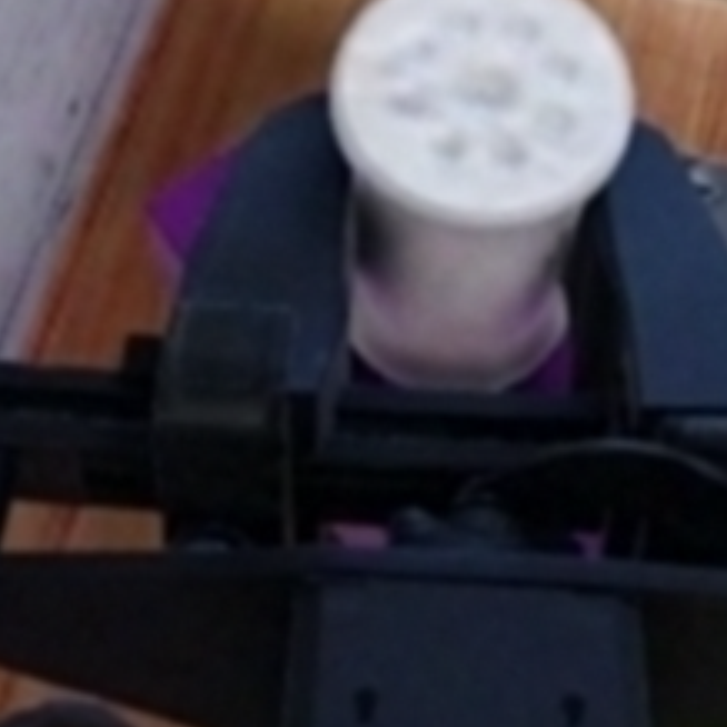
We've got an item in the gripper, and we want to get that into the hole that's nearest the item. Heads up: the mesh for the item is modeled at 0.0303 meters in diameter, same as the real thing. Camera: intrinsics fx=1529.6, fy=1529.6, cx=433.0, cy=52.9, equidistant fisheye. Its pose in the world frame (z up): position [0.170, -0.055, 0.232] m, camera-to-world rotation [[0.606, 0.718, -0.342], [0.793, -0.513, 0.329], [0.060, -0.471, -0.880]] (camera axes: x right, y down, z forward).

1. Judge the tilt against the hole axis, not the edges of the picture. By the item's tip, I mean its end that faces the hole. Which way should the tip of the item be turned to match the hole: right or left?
Left

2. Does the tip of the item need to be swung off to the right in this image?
No.

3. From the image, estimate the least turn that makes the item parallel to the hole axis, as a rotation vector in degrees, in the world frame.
[2, 4, 0]

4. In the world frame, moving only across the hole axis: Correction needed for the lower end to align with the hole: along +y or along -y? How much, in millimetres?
+y, 1.7 mm

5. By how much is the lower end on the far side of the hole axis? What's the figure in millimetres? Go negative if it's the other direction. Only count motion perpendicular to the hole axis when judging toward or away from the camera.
-2.3

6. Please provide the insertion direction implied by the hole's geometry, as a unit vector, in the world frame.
[0.00, 0.00, -1.00]

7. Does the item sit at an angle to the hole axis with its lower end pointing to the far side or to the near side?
Near side

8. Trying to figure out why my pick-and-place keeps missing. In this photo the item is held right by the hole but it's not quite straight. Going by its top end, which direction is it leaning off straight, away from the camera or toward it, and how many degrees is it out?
Away from the camera, 4°

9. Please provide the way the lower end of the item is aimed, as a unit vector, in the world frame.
[0.06, -0.03, -1.00]

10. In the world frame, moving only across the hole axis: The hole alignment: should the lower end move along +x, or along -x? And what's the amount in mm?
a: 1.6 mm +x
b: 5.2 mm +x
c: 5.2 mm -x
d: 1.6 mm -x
d
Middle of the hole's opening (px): (454, 279)
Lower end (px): (453, 288)
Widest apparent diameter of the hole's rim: 253 px
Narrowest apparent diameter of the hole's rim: 235 px
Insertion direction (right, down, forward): [-0.06, 0.47, 0.88]
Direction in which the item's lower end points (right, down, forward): [-0.05, 0.53, 0.85]
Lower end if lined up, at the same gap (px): (456, 271)
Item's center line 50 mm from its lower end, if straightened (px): (490, 119)
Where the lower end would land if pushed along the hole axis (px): (451, 295)
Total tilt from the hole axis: 4°
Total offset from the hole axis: 2.3 mm
